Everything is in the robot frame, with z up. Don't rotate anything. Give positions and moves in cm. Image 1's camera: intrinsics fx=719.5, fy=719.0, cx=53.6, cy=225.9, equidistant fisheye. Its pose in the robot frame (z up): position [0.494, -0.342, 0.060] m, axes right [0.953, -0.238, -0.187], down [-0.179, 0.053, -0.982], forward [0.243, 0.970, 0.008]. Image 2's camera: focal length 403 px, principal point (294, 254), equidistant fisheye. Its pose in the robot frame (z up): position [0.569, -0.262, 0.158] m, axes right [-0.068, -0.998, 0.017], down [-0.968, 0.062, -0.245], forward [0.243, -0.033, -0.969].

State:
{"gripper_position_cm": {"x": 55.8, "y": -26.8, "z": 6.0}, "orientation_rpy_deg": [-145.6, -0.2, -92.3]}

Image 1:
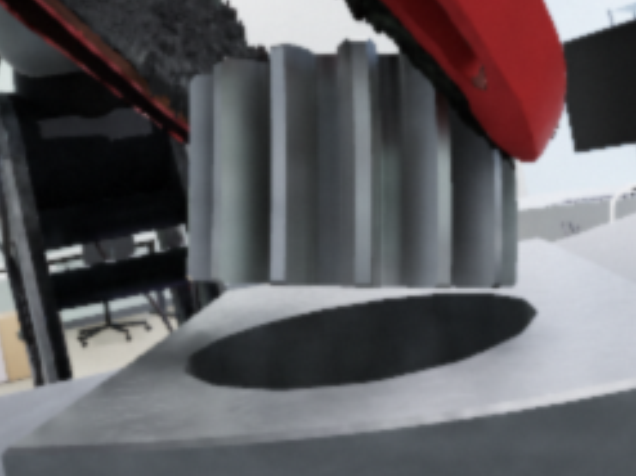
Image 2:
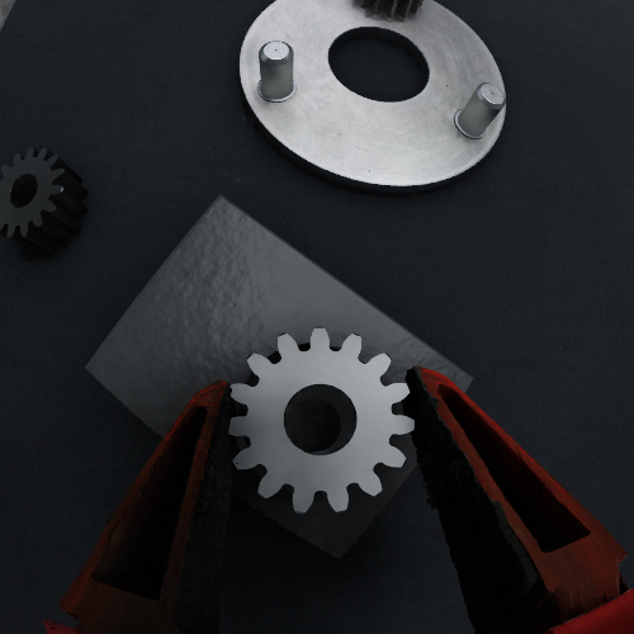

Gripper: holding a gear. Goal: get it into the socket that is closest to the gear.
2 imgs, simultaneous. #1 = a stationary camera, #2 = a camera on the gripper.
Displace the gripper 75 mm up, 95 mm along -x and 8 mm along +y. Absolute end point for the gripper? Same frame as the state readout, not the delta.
{"x": 46.3, "y": -26.0, "z": 13.5}
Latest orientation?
[-145.6, -0.2, -92.3]
